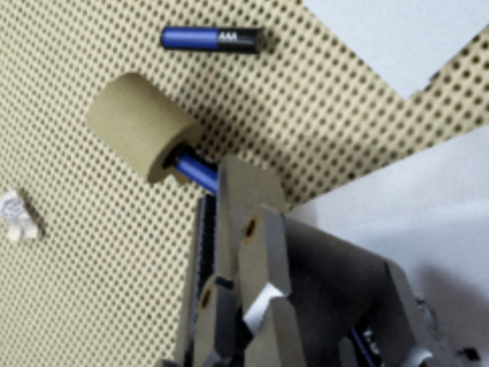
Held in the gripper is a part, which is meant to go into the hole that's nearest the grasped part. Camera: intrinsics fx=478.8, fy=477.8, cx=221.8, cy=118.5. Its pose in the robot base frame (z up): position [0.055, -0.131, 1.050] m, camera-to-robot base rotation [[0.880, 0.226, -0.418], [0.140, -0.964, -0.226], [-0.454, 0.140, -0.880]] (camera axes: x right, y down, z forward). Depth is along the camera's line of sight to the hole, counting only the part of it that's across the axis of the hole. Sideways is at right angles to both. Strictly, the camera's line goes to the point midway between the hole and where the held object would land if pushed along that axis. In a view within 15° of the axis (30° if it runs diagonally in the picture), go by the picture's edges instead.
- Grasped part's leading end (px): (180, 155)
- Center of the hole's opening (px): (175, 154)
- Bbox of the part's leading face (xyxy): [171, 143, 188, 167]
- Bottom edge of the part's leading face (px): (172, 167)
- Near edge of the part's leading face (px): (177, 153)
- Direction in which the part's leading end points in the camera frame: [-0.83, -0.52, 0.20]
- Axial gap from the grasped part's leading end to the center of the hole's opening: 2 mm
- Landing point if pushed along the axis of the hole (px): (177, 152)
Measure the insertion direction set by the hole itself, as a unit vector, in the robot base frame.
[-0.91, 0.42, 0.00]
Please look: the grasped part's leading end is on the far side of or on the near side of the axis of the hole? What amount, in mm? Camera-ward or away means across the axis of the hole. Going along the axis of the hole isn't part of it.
Hard to tell from this view: probably between 4 mm to the near side and 7 mm to the far side. I'd look again from closer, or from another side.
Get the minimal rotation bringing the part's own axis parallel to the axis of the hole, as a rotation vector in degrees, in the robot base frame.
[-3, -7, -5]
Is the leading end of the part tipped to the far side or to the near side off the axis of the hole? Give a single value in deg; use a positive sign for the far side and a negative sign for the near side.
-4
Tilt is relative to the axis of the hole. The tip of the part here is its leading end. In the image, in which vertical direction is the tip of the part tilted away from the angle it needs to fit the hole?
Down
